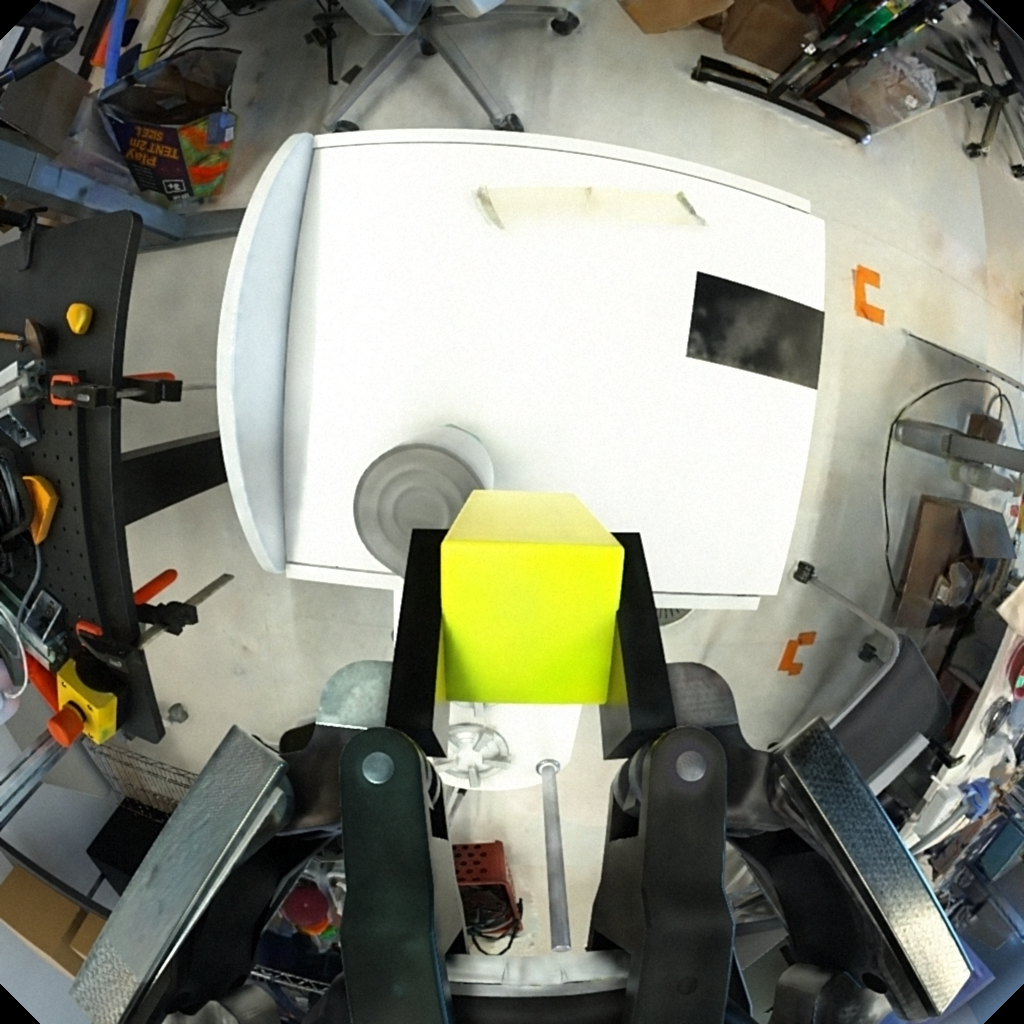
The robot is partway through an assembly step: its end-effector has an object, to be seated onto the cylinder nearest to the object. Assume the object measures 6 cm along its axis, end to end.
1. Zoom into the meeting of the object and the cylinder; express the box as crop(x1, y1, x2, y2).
crop(280, 240, 760, 720)
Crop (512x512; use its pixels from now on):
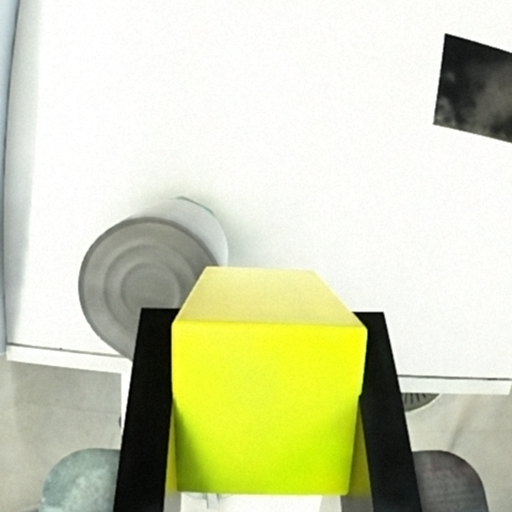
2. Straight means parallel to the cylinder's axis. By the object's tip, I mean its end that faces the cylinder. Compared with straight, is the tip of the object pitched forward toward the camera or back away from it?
The tip is pitched back away from the camera.
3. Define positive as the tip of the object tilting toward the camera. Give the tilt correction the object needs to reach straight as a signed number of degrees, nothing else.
4.2
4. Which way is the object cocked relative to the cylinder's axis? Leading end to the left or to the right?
right
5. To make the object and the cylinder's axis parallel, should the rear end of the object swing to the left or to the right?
right
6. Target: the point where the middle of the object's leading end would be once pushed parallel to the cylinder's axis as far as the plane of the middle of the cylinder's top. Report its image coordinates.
(257,309)
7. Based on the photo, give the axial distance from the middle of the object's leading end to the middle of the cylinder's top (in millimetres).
11
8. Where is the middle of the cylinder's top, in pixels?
(148,295)
